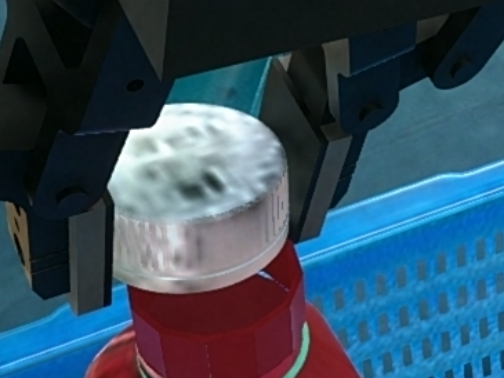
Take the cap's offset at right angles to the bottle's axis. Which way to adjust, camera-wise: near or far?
Near.
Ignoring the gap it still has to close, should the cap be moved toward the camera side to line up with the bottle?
Yes
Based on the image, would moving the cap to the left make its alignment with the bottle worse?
Yes
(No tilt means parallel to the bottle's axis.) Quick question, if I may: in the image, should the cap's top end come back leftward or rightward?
It should come back 3° leftward.
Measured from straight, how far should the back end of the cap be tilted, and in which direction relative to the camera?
2°, toward the camera
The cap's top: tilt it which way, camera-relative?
Toward the camera.
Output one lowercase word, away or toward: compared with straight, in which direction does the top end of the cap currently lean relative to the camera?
away
